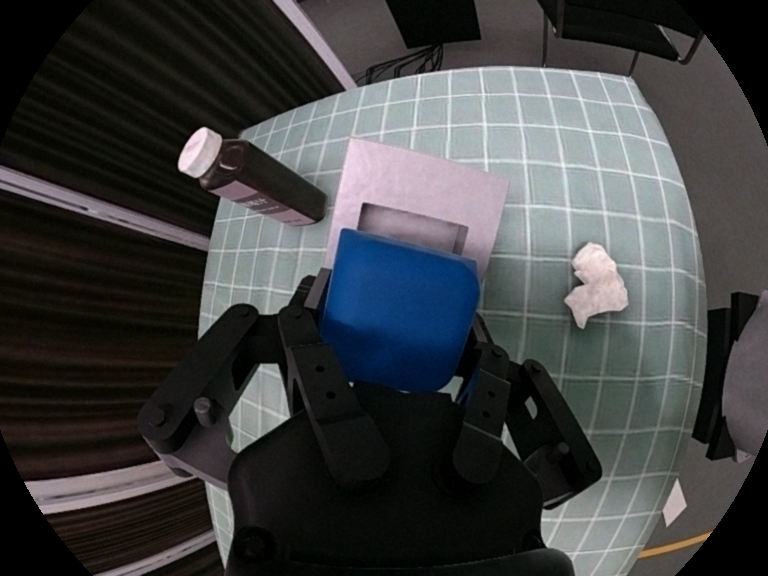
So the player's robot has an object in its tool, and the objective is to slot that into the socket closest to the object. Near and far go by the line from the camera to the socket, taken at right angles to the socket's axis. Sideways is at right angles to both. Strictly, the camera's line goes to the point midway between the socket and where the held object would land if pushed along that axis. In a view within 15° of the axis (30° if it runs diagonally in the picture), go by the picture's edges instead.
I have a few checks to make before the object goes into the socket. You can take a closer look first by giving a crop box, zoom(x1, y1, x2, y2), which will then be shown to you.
zoom(220, 160, 480, 420)
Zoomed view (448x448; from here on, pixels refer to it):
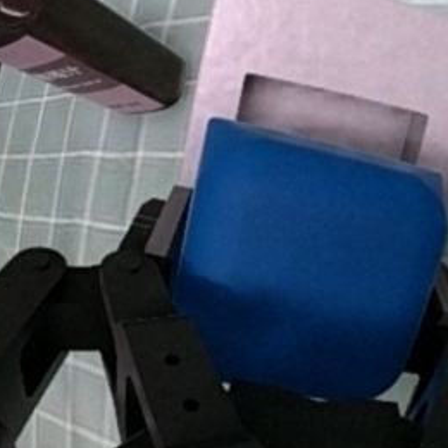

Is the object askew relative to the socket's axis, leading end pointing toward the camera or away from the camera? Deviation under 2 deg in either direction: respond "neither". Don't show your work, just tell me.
away

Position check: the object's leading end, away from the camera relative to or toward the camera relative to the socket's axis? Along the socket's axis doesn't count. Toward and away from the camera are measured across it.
away

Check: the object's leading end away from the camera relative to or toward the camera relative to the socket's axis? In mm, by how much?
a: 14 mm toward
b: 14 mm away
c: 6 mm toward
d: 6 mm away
d
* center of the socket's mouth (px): (319, 184)
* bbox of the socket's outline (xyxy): [210, 72, 429, 281]
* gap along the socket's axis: 19 mm
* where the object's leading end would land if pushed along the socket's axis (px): (286, 213)
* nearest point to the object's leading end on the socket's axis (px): (328, 200)
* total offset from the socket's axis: 16 mm
